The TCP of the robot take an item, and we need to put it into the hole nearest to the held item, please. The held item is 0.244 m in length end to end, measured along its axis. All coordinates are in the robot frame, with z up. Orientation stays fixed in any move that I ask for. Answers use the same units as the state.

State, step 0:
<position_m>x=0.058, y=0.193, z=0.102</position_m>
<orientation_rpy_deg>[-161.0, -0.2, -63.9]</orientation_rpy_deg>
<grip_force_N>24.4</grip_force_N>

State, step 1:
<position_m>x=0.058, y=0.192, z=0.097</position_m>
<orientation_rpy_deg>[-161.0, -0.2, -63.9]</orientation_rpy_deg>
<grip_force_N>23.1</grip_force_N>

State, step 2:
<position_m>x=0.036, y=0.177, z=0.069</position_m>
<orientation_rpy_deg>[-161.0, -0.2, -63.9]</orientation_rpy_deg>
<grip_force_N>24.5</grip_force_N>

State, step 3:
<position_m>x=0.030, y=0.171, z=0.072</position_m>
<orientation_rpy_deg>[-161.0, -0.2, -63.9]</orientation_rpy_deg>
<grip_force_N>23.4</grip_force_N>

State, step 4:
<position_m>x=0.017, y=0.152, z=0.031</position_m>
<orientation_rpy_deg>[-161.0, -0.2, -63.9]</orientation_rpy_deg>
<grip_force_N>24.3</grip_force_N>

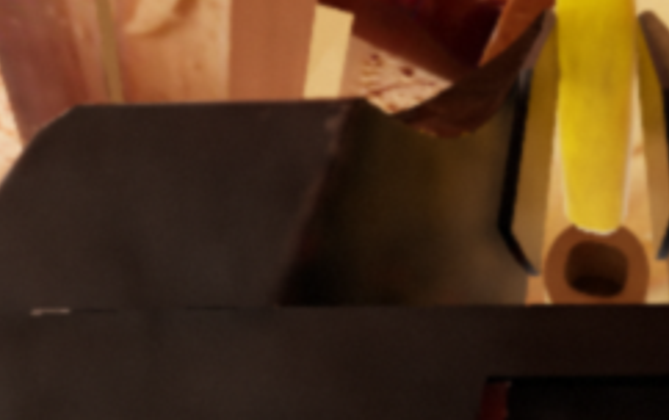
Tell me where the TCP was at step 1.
x=0.058, y=0.192, z=0.097
